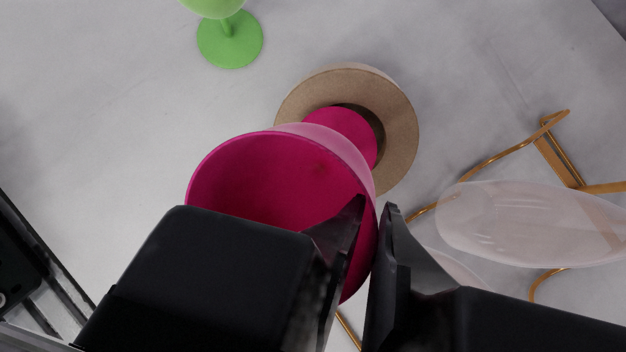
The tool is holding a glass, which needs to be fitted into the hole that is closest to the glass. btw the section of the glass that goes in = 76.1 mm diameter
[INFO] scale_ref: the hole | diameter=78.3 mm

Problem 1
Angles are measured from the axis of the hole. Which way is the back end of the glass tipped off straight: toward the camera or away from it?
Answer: The back end is tipped toward the camera.

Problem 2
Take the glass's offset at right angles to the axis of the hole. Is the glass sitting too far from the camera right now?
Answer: No

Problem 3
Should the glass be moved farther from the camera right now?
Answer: Yes

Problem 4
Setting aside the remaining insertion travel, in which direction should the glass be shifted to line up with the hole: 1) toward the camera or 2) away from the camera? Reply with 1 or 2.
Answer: 2

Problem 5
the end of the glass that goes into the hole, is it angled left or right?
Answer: right

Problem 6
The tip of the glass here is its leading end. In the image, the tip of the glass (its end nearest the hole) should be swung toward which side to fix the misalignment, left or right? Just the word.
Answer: left

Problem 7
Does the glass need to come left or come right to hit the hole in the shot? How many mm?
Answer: Right, 10 mm

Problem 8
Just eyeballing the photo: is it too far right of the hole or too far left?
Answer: It's too far left.
